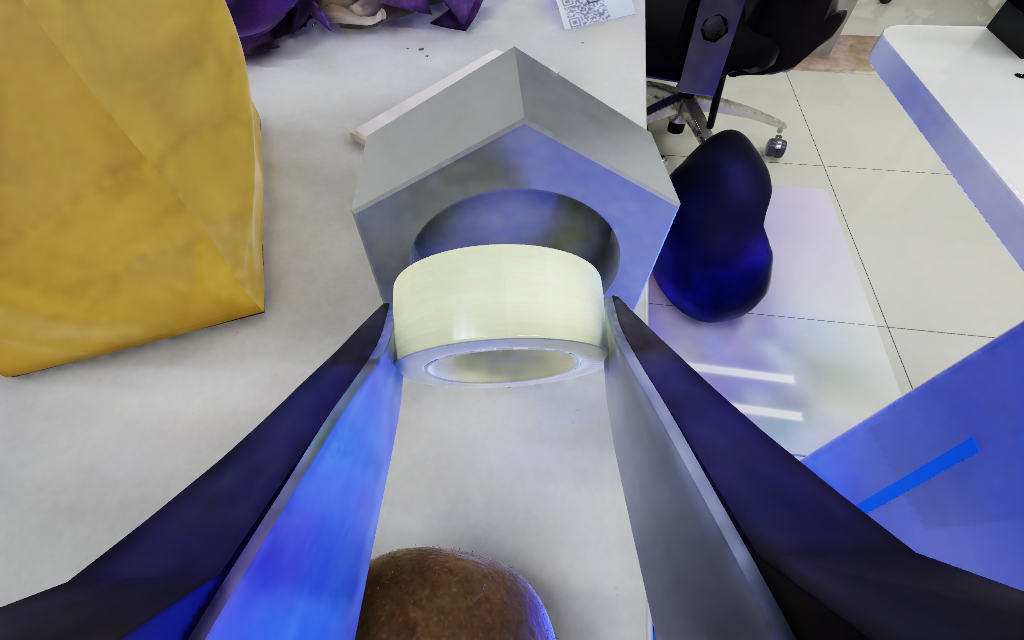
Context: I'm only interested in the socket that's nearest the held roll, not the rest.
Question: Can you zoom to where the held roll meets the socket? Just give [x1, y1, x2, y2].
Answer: [260, 0, 740, 480]
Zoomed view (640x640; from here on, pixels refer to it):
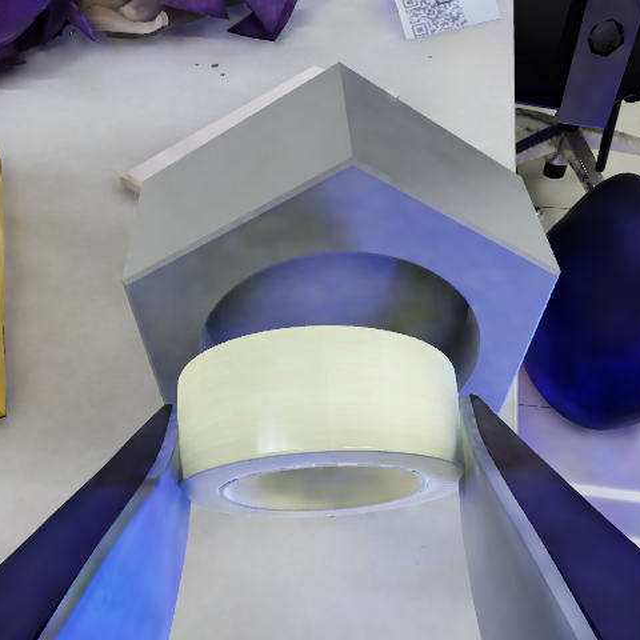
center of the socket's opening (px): (341, 363)
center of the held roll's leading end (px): (318, 388)
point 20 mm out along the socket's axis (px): (350, 455)
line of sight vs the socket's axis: 49°
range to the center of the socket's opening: 11.1 cm
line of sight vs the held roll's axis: 68°
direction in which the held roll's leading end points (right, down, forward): [-0.06, -0.95, 0.32]
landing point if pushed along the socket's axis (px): (316, 347)
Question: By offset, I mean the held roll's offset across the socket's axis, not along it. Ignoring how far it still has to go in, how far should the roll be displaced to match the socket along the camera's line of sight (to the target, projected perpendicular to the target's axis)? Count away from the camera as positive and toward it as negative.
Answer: +4.7 mm
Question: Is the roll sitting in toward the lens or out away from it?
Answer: in
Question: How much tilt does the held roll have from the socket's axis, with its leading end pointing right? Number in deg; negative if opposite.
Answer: 1
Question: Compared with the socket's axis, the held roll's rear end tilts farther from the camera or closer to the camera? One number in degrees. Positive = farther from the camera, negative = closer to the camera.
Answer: 16
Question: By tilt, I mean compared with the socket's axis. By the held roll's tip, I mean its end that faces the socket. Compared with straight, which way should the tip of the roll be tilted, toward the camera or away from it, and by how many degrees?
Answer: Away from the camera, 16°
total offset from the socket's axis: 6.4 mm
